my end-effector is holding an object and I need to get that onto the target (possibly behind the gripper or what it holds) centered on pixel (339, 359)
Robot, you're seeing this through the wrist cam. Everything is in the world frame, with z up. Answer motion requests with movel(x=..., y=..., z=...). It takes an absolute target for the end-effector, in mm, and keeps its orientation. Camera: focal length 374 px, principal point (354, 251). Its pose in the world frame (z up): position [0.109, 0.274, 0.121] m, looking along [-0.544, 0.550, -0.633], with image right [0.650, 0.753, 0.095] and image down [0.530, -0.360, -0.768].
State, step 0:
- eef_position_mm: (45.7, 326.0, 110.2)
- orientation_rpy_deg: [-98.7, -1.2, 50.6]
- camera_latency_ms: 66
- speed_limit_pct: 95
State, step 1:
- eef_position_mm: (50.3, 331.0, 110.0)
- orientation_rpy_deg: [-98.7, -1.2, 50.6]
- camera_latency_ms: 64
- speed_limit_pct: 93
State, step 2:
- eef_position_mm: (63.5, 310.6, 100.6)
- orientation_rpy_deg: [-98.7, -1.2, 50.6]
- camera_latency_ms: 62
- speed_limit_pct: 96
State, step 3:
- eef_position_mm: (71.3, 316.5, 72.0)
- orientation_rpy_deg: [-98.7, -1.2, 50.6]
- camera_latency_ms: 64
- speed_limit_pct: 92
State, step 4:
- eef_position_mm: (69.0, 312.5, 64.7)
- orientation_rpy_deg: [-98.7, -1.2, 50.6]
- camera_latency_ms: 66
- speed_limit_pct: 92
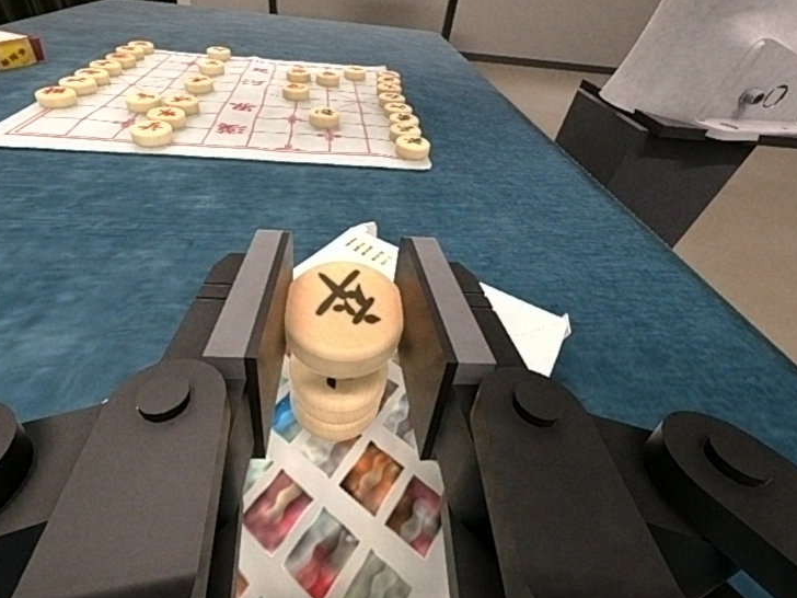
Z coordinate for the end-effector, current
64.7
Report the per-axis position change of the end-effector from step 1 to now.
(18.7, -18.5, -45.3)
